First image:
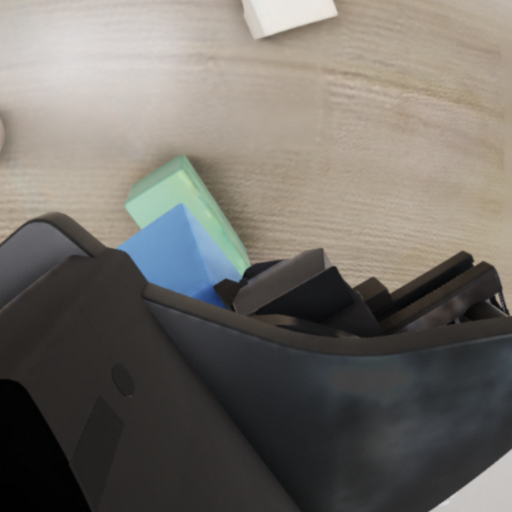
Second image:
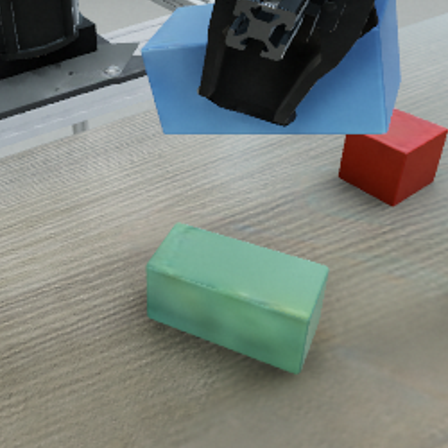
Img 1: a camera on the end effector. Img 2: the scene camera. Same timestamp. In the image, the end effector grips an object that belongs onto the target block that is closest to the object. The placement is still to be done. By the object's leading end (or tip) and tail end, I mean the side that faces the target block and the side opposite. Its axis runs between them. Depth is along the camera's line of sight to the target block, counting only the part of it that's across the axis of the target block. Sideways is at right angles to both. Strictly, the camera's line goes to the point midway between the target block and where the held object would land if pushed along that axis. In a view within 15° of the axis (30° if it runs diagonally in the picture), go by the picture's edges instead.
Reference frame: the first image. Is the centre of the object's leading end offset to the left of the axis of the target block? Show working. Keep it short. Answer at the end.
Leading end at (202, 309), target block at (191, 242)
Gap along the axis ≈ 72.9 mm
Pushed straight on, it lands at (195, 212)
Its miss has a component of 5.8 px to the right
Scale that way ≈ 2.46 px/mm
Offset = 5.8 / 2.46 = 2.4 mm
Final answer: No
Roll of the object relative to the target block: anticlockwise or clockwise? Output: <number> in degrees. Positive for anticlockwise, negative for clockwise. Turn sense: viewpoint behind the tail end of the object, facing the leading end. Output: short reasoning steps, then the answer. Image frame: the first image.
Across its leading end, its midline runs from (158, 336) to (250, 280)
Matched to the target block, that would run from (157, 335) to (250, 281)
So it's rolled about 1° anticlockwise
Final answer: +1
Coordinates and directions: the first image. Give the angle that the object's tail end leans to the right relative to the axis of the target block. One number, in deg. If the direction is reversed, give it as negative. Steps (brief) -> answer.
Leading end at (202, 309)
10 mm back along its center line: (211, 336)
If it were straight, that would be at (204, 331)
The difference has a component of 6.5 px to the right
At about 4.2 px/mm, that's 6.5 / 4.2 = 1.5 mm
Its tail end leans asin(1.5 / 10) = 9° that way, so its leading end points to the left
Final answer: +9
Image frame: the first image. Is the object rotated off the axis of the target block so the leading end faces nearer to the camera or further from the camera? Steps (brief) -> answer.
If it were straight, the object would be seen about 32° from end-on
It's seen about 42° from end-on
Its tail end leans 42 - 32 = 10° further from the camera, so its leading end points nearer to the camera
Final answer: Nearer
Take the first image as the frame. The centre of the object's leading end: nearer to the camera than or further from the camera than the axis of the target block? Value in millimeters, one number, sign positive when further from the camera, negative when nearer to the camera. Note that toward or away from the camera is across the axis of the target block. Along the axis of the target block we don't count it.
-13.1
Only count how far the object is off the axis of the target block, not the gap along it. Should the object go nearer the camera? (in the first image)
No
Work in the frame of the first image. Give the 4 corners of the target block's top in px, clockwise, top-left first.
(121, 205), (184, 166), (255, 277), (198, 308)
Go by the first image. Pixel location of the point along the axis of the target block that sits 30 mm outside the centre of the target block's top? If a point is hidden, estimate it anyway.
(192, 276)
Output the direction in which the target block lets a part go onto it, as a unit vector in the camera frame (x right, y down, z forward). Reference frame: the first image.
[-0.04, -0.59, 0.80]
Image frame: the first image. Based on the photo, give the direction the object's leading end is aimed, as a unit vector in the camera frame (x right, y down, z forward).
[-0.20, -0.70, 0.69]
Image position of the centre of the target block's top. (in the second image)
(235, 265)
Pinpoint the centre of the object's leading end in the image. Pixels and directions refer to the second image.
(276, 109)
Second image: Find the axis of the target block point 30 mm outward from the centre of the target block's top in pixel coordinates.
(240, 201)
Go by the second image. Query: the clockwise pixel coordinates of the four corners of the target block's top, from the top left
(175, 219), (331, 265), (309, 321), (144, 265)
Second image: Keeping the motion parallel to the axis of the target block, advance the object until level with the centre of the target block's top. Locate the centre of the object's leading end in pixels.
(256, 289)
